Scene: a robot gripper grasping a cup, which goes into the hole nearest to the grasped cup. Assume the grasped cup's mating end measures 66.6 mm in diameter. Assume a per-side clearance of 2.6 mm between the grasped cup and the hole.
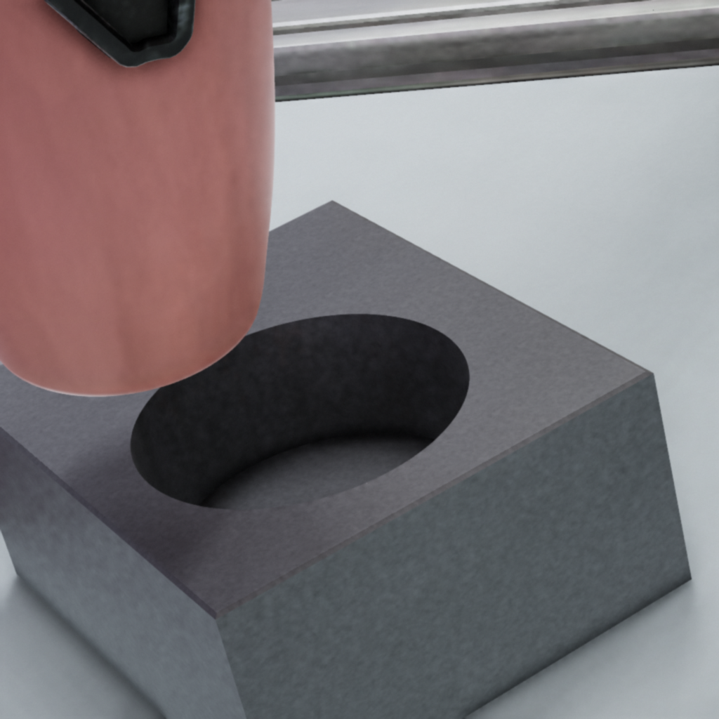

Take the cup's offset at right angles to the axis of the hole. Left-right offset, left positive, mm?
28.2 mm
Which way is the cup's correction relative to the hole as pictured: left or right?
Right
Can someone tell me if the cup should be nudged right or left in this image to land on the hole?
It should be nudged right.
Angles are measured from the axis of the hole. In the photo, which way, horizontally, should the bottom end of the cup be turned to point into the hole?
Right
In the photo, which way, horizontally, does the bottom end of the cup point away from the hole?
Left
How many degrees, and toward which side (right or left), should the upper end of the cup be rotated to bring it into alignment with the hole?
4.9° to the left
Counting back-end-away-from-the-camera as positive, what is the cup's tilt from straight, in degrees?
-7.8 degrees
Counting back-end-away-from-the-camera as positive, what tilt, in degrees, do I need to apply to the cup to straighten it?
7.8 degrees
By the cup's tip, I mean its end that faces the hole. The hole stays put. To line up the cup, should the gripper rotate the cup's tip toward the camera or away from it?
Rotate the tip 7.8° toward the camera.
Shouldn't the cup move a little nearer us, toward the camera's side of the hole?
No
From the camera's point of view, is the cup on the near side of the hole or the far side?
The near side.
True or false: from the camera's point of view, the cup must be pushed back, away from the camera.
True
